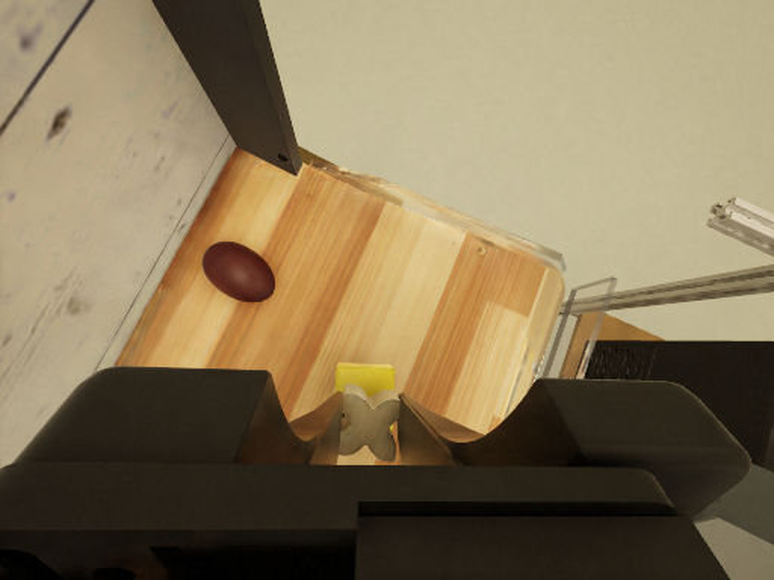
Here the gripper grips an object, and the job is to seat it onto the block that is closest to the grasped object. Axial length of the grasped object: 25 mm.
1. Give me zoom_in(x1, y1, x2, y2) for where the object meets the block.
zoom_in(300, 350, 460, 510)
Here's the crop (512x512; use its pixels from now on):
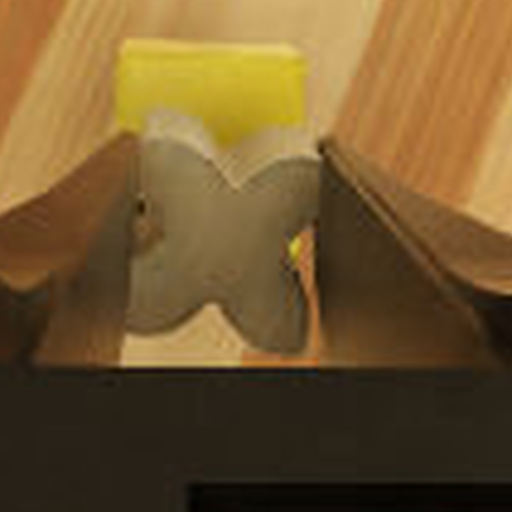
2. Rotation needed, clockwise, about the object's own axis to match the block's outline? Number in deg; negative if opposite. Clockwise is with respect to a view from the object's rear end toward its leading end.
-7
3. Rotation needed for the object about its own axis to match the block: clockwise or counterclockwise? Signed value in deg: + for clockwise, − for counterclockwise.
-7
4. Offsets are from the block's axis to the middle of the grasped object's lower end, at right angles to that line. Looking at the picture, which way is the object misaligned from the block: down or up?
Down
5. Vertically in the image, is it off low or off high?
Low
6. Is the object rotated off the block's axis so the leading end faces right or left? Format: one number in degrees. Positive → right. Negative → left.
1
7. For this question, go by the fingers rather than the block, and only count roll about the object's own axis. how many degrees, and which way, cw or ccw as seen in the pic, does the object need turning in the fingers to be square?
7° ccw
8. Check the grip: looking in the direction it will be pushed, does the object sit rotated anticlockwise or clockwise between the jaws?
It sits rotated clockwise between the jaws.
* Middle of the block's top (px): (209, 155)
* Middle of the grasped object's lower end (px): (216, 200)
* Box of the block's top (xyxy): [107, 51, 306, 260]
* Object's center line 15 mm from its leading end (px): (220, 225)
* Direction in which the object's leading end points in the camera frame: [-0.09, 0.12, 0.99]
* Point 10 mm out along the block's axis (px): (212, 166)
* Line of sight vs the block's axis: 9°
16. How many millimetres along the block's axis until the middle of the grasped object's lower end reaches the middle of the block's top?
Hard to tell from nearly end-on: about 0 to 16 mm. A look from the side would settle it.
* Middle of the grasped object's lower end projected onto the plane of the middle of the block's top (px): (215, 196)
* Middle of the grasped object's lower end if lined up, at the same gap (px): (210, 158)
